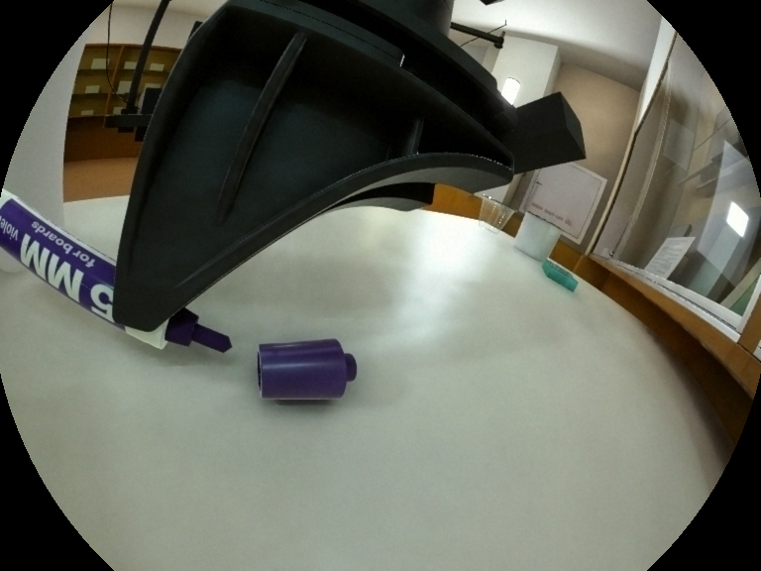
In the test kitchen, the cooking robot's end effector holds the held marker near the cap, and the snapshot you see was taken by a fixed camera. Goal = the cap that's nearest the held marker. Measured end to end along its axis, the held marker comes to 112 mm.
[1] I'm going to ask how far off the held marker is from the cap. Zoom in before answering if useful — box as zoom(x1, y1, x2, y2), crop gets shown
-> zoom(140, 280, 290, 430)
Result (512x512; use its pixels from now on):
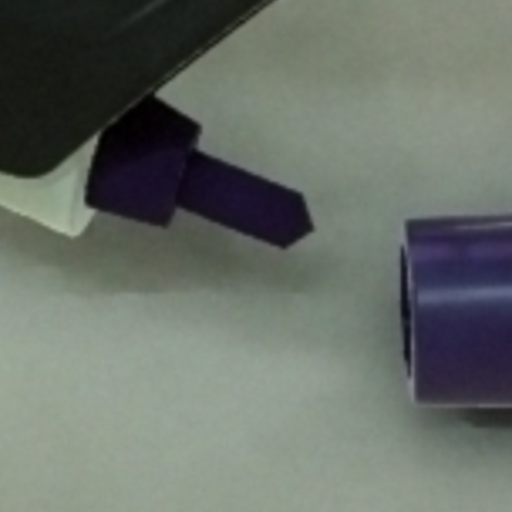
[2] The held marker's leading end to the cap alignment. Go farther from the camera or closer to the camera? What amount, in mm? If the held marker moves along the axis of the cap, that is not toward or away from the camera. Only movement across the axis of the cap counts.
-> Can't tell exactly from this view: probably between 10.0 mm closer and 4.0 mm farther. A closer look or another angle would help.
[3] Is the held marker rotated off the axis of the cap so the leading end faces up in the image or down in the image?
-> down
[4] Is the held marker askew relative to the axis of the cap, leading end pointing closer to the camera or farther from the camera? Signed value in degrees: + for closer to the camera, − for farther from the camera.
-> -7
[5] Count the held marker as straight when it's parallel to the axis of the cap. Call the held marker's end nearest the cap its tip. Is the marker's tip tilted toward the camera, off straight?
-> No.
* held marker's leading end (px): [315, 229]
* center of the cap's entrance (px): [405, 311]
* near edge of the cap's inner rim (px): [410, 315]
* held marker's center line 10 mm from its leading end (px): [205, 185]
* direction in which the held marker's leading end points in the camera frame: [0.79, 0.39, 0.48]
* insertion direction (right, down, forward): [0.87, 0.06, 0.50]
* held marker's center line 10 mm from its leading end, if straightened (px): [200, 225]
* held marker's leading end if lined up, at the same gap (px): [317, 311]
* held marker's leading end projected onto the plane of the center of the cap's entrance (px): [400, 231]
